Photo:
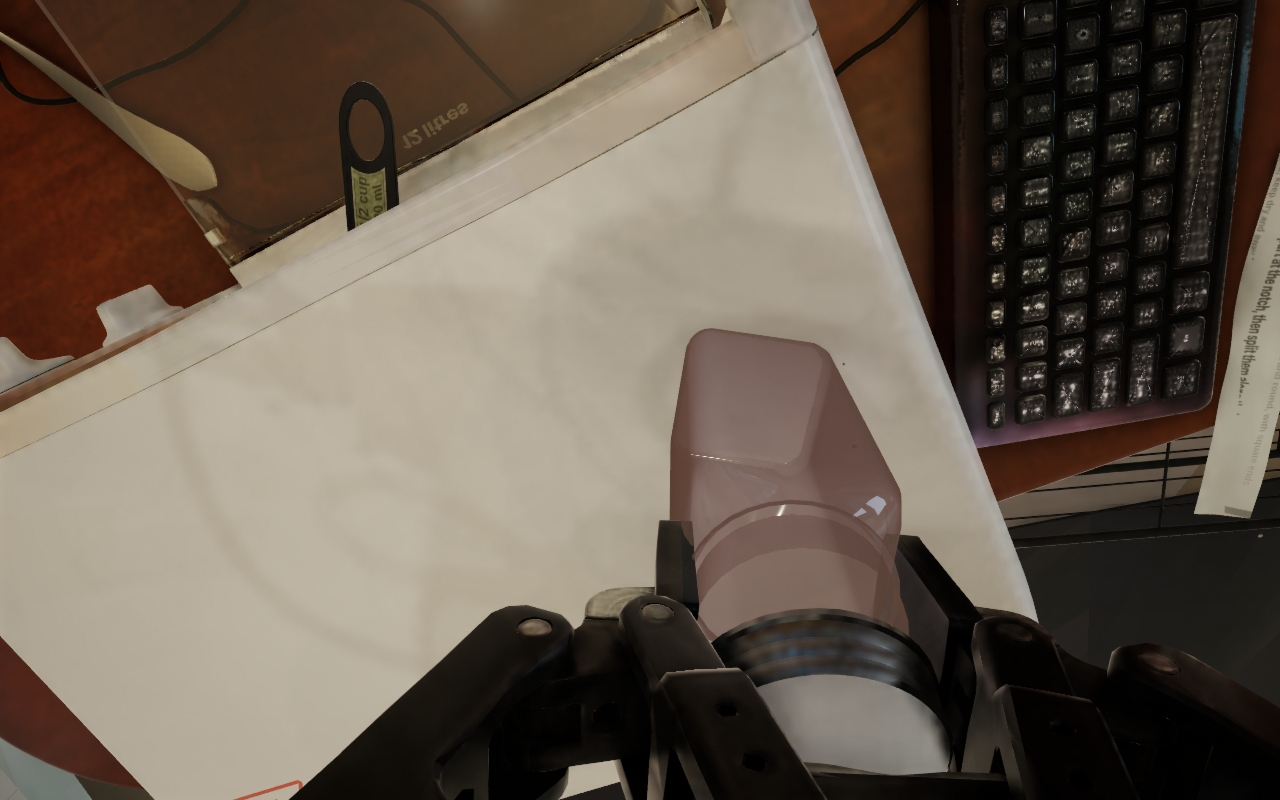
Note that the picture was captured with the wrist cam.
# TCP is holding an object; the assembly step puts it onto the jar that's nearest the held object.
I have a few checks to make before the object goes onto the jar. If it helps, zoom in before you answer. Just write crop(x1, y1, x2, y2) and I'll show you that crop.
crop(660, 430, 1030, 800)
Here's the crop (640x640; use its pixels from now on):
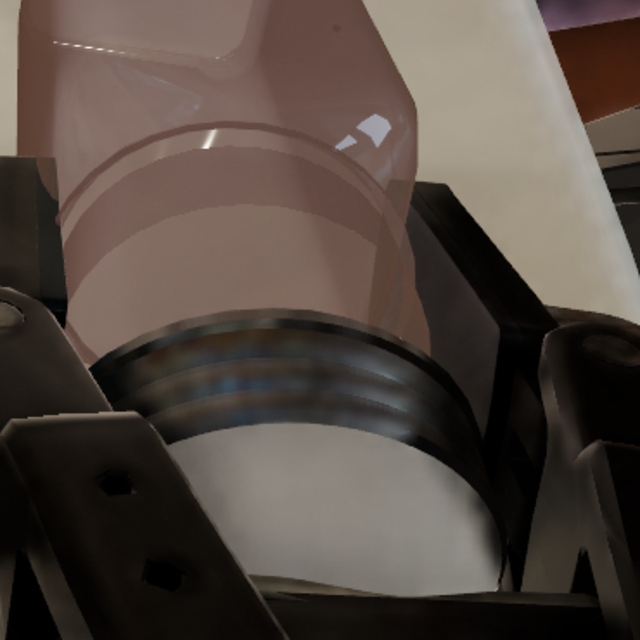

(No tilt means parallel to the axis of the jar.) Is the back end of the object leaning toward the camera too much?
No

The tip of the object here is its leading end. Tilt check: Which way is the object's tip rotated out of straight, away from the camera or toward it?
The tip is rotated 8° toward the camera.

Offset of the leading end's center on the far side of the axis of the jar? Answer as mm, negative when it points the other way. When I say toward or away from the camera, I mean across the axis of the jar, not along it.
10.2

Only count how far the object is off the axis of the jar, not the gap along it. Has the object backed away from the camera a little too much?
Yes
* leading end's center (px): (254, 465)
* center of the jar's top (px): (242, 362)
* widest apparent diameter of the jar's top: 374 px
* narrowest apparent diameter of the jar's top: 298 px
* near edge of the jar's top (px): (217, 205)
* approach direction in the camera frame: [0.08, -0.39, 0.92]
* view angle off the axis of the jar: 40 degrees
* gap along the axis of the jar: 3.2 mm
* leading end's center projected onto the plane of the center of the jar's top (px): (251, 442)
